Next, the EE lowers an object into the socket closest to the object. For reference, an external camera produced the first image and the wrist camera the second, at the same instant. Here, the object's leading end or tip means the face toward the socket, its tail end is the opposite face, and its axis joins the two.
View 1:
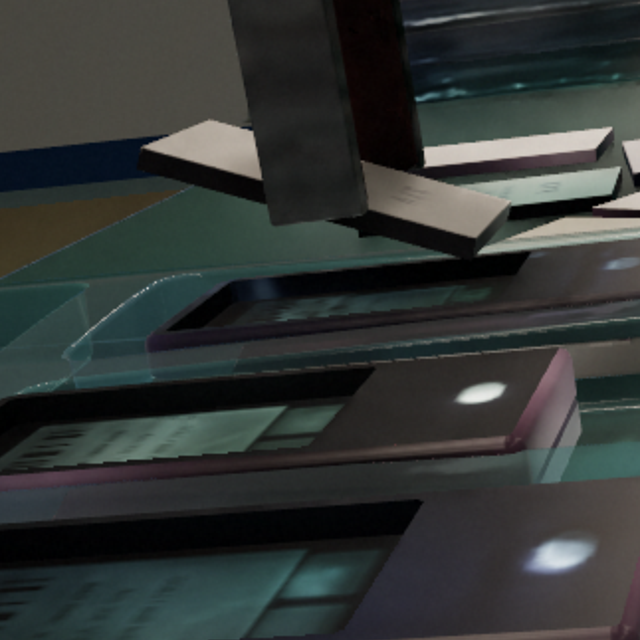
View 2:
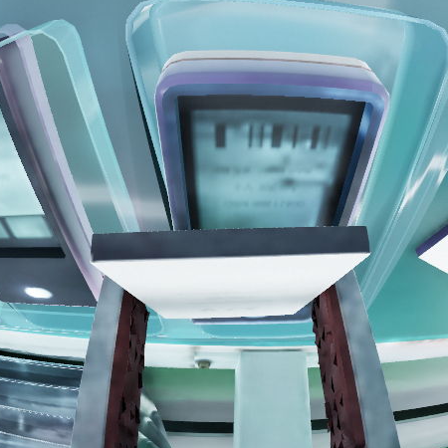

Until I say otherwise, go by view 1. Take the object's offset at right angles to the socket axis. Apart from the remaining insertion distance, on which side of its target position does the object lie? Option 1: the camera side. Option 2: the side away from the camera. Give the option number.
1
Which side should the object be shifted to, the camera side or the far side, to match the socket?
The far side, 10.0 mm.
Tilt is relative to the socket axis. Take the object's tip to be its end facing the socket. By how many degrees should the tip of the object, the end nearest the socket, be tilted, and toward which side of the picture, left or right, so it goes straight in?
21° to the right
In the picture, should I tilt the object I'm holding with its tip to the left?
No
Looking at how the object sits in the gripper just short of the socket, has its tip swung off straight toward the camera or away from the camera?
Its tip has swung 5° away from the camera.
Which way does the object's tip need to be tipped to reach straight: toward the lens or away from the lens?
Toward the lens, by 5°.
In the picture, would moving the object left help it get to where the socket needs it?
No
